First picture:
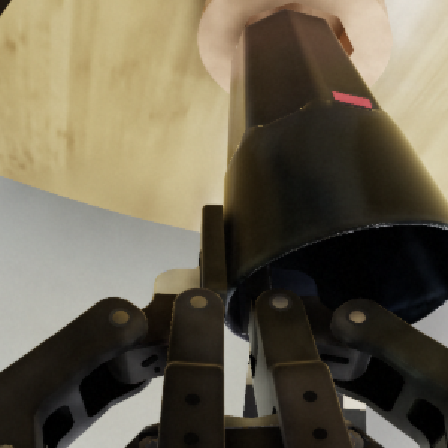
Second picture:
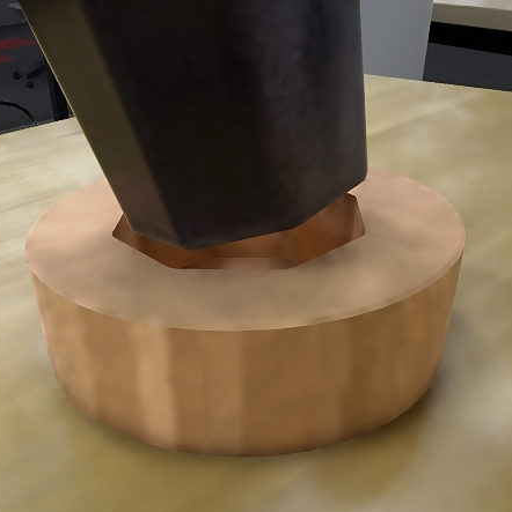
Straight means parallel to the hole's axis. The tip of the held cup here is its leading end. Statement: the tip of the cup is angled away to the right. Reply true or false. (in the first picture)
false
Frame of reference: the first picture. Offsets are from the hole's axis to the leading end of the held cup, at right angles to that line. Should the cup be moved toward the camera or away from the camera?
away from the camera
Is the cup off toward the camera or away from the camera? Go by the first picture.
toward the camera
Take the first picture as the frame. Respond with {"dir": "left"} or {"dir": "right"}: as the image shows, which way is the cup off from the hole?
{"dir": "left"}
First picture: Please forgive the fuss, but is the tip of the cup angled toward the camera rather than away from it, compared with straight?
No
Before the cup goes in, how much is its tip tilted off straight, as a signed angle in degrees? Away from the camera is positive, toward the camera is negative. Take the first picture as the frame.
+9°
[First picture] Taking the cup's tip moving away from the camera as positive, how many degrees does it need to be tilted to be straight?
-9°
